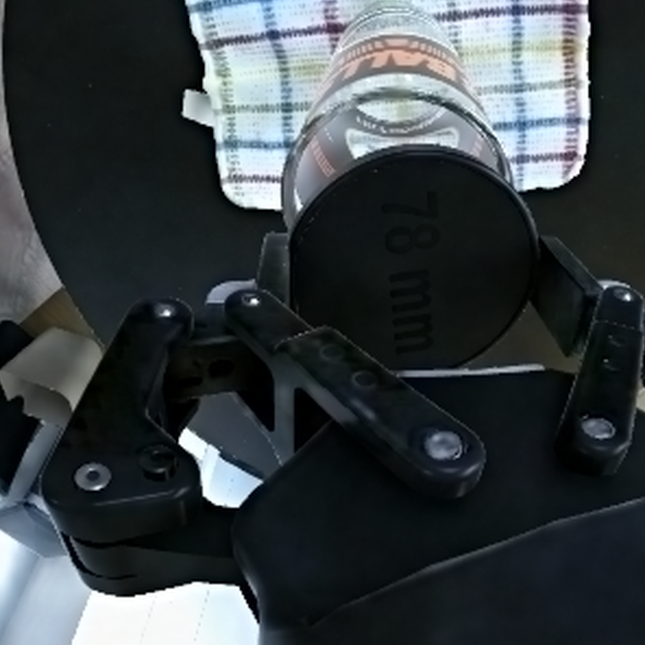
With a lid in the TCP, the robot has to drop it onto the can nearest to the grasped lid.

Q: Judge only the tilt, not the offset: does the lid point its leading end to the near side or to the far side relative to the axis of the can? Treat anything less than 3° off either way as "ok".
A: Far side

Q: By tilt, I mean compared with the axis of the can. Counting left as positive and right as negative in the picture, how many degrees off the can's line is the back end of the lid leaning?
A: -9°

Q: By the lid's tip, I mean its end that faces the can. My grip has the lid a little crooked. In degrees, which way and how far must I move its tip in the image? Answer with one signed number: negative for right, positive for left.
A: -9°

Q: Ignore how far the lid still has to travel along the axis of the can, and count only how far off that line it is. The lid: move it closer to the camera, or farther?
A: Closer

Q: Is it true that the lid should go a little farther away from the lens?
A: No

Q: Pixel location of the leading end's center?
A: [411, 266]

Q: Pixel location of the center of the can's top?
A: [397, 203]

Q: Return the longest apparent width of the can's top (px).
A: 236 px

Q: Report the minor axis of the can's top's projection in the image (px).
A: 206 px

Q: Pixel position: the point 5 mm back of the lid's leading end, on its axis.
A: [414, 273]

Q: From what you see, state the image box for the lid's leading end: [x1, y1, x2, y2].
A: [285, 143, 529, 366]

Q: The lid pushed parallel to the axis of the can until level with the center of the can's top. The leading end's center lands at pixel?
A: [410, 246]
